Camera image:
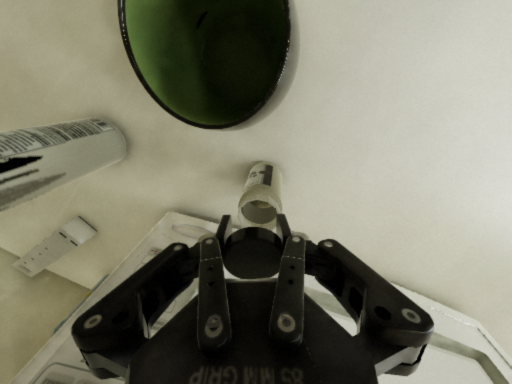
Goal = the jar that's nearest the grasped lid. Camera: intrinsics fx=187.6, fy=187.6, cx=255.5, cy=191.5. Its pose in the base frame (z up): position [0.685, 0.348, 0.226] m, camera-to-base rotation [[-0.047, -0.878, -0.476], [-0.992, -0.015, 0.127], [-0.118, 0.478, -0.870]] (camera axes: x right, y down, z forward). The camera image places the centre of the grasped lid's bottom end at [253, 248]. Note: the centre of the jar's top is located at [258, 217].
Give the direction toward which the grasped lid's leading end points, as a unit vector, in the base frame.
[0.04, 0.12, -0.99]

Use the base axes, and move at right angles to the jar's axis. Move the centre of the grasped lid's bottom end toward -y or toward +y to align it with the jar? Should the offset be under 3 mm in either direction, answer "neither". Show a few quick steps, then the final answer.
Move to the right ≈ -0.7 mm, along [-0.18, -0.98, 0.00]
Move further from the camera ≈ -5.8 mm, along [-0.98, 0.18, 0.00]
y: -0.7 × -0.98 + -5.8 × 0.18 = -0.4 mm
Final answer: neither

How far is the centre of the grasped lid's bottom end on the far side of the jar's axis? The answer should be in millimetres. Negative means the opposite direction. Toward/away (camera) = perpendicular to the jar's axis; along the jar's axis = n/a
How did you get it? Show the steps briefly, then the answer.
Leading end at [253, 248], jar at [258, 217]
Gap along the axis ≈ 32.4 mm
Pushed straight on, it lands at [258, 222]
Its miss has a component of 5.2 px further from the camera
Scale that way ≈ 0.89 px/mm
Offset = 5.2 / 0.89 = 5.8 mm
Final answer: 5.8

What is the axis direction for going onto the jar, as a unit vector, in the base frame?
[0.00, 0.00, -1.00]

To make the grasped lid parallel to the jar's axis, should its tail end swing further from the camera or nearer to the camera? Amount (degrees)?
1° nearer

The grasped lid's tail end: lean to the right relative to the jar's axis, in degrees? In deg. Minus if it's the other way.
7

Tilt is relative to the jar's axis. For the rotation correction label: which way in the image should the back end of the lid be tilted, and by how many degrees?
Left, 7°

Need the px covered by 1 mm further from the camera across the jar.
0.9

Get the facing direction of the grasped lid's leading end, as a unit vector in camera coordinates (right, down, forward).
[0.00, -0.51, 0.86]

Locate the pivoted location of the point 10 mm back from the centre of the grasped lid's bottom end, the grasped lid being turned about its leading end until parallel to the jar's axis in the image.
[252, 259]

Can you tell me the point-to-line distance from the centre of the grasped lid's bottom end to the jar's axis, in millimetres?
5.9
